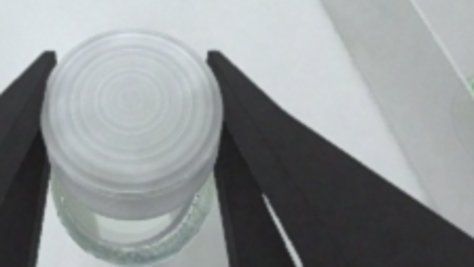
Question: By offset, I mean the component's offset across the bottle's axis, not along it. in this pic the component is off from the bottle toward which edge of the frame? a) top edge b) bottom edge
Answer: a
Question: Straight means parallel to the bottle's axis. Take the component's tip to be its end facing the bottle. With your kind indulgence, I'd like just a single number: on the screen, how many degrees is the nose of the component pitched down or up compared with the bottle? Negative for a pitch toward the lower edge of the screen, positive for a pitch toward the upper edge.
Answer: -21°
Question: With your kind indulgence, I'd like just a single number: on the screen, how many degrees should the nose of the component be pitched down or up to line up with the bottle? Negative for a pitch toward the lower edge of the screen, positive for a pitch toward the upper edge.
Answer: +21°
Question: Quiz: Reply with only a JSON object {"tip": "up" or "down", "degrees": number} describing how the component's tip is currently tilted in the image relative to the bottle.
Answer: {"tip": "down", "degrees": 21}
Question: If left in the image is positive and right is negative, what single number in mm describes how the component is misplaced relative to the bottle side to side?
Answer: -2.7 mm
